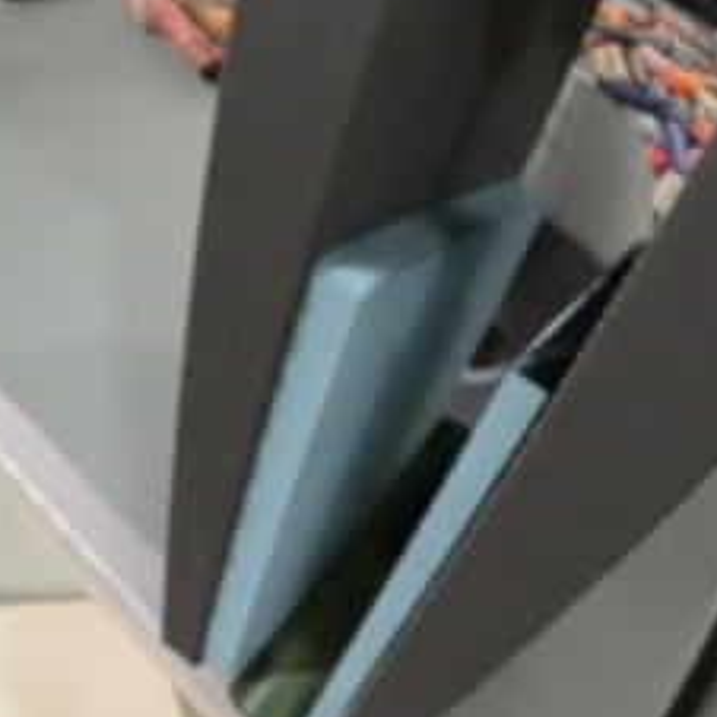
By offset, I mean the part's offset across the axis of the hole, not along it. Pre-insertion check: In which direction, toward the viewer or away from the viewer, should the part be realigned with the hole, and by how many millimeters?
Toward the viewer, 2.9 mm
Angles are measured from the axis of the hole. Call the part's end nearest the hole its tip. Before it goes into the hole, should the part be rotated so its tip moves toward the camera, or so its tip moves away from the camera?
It should be rotated so its tip moves away from the camera.
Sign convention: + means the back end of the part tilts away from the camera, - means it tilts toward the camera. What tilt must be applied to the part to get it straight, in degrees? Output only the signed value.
-20
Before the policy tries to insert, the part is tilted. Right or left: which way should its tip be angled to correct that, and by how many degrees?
Left, 15 degrees
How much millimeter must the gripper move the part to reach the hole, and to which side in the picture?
4.0 mm to the left
